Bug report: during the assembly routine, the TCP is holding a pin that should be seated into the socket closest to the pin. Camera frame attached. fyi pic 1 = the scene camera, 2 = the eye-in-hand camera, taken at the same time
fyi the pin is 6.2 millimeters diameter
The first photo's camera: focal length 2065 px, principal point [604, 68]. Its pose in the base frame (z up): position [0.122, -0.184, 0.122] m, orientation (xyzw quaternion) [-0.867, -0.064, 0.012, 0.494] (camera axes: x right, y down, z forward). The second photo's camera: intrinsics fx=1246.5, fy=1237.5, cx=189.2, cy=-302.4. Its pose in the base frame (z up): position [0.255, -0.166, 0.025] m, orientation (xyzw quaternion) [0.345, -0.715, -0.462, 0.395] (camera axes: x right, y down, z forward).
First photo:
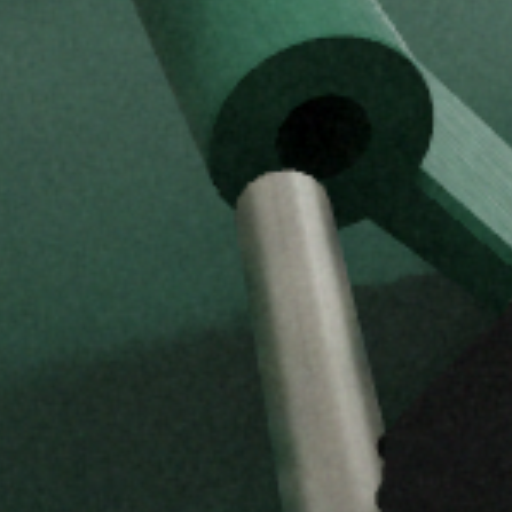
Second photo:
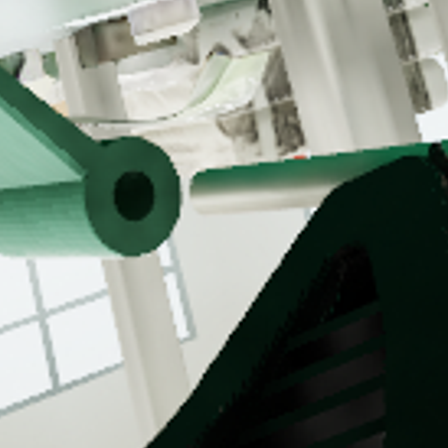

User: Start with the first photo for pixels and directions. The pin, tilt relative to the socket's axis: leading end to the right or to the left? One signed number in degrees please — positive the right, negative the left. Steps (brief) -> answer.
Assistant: Leading end at [281, 206]
20 mm back along its center line: [320, 399]
If it were straight, that would be at [373, 395]
The difference has a component of 48.4 px to the left
At about 17.91 px/mm, that's 48.4 / 17.91 = 2.7 mm
Its rear end leans asin(2.7 / 20) = 8° that way, so its leading end points to the right
=> 8

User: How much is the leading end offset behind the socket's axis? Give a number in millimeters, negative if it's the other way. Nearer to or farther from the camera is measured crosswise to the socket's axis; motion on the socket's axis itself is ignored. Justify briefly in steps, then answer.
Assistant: The first photo: leading end at [281, 206], socket at [324, 137]
The second photo: leading end at [202, 193], socket at [134, 195]
Let g be the gap along the axis, d the offset away from the first photo's camera, and s the offset to the right in the first photo
s ≈ -4.6 mm
In the first photo it looks 2.6 mm out along the axis: 0.58 g + 0.81 d + 0.02 s = 2.6
In the second photo it looks 9.5 mm out along the axis: 0.49 g - 0.46 d - 0.74 s = 9.5
Solving: g = 9.3 mm, d = -3.3 mm
=> -3.3

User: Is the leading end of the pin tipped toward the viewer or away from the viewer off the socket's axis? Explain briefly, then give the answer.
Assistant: If it were straight, the pin would be seen about 37° from end-on
It's seen about 34° from end-on
Its rear end leans 37 - 34 = 3° toward the viewer, so its leading end points away from the viewer
=> Away
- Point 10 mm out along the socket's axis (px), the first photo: [366, 215]
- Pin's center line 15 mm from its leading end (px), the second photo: [276, 185]
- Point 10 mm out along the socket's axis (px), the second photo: [169, 192]
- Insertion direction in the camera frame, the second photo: [-0.52, 0.36, 0.77]
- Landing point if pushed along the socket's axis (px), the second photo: [168, 196]
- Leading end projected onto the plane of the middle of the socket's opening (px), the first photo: [245, 132]

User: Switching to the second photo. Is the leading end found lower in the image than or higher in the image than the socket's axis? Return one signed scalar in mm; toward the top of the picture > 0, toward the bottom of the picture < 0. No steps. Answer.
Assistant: -0.5
